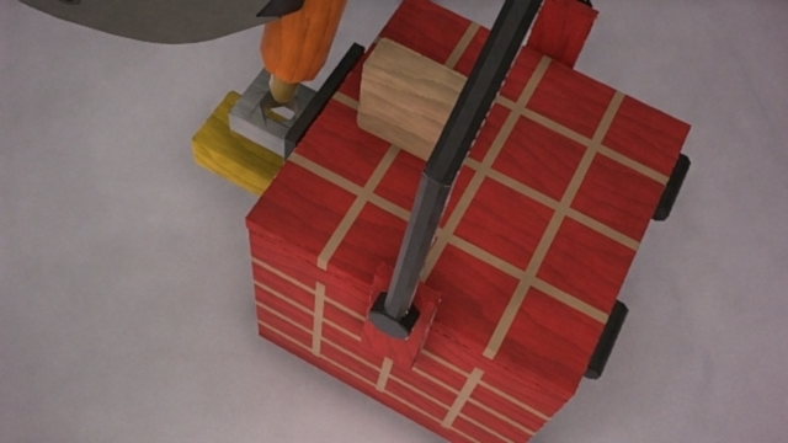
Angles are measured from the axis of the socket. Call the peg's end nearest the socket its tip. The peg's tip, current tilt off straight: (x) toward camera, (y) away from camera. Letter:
y

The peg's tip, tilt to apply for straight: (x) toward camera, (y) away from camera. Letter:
x

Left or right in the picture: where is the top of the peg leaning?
Right

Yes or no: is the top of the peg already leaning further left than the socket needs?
no
